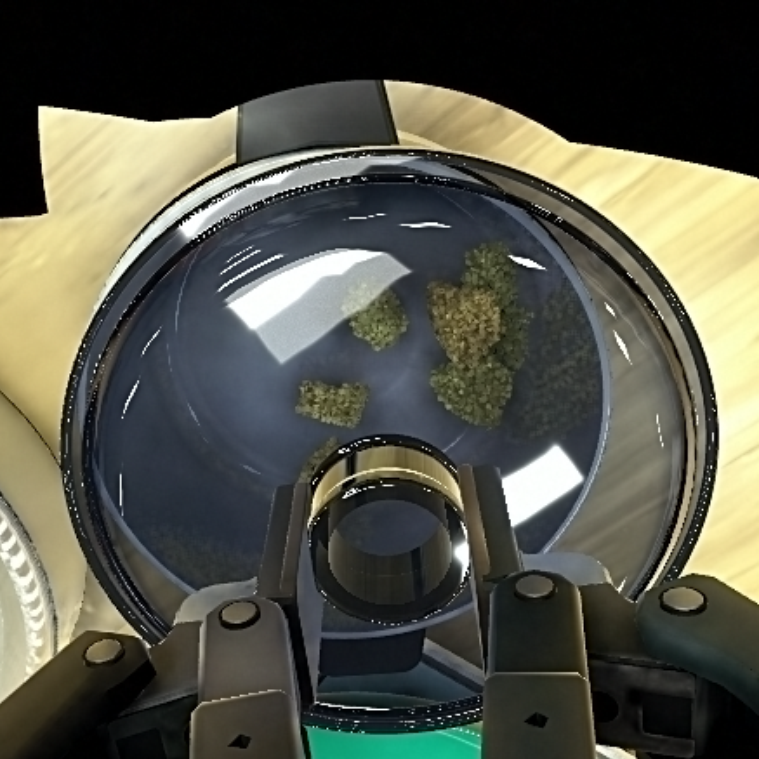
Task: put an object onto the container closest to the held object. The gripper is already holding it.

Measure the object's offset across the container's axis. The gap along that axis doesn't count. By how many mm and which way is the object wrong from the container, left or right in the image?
8.6 mm right
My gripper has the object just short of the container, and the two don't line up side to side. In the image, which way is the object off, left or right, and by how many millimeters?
Right, 8.6 mm
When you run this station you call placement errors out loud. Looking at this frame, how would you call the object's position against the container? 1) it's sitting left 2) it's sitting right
2
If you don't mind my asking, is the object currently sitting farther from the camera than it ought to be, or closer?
closer
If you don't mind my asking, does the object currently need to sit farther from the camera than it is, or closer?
farther
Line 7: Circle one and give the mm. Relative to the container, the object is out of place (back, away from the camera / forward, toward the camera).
Forward, toward the camera, 7.9 mm
